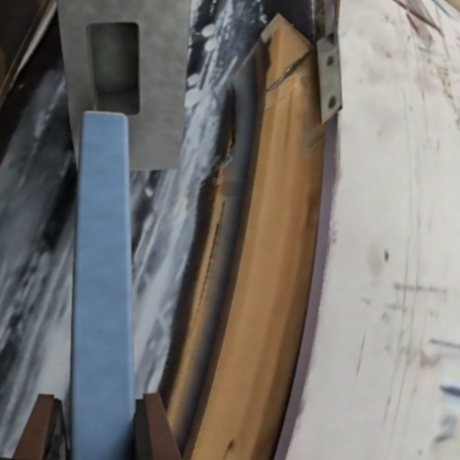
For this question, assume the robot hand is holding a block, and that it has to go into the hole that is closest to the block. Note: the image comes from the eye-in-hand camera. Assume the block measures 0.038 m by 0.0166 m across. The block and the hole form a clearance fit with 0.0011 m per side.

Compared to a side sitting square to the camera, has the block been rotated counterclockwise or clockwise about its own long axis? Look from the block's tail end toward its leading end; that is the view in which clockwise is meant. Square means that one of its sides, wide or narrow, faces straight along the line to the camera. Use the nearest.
clockwise
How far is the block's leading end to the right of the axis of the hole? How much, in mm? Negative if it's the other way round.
-4.0
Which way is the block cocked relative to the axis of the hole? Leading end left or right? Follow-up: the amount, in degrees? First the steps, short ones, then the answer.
Leading end at (101, 135)
50 mm back along its center line: (99, 256)
If it were straight, that would be at (96, 239)
The difference has a component of 2.6 px right
At about 3.17 px/mm, that's 2.6 / 3.17 = 0.8 mm
Its tail end leans asin(0.8 / 50) = 1° that way, so its leading end points left
=> left, 1°
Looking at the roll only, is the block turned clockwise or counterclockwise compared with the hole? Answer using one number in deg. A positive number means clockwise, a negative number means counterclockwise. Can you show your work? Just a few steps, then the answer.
Across its leading end, its midline runs from (81, 134) to (120, 136)
Matched to the hole, that would run from (81, 135) to (121, 134)
So it's rolled about 8° clockwise
=> 8
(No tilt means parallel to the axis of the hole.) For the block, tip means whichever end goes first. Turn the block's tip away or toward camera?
away
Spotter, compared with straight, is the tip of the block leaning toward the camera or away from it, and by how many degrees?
Toward the camera, 13°
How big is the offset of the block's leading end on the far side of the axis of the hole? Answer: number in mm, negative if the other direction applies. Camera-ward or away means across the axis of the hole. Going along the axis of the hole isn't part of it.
24.5
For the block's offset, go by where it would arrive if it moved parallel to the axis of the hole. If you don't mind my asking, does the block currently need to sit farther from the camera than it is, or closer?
closer
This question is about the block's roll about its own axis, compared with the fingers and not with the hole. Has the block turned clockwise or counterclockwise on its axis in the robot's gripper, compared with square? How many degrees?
clockwise, 6°
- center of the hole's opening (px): (114, 71)
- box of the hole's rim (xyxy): [85, 21, 140, 116]
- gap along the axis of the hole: 7.5 mm
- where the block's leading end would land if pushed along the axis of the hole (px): (101, 123)
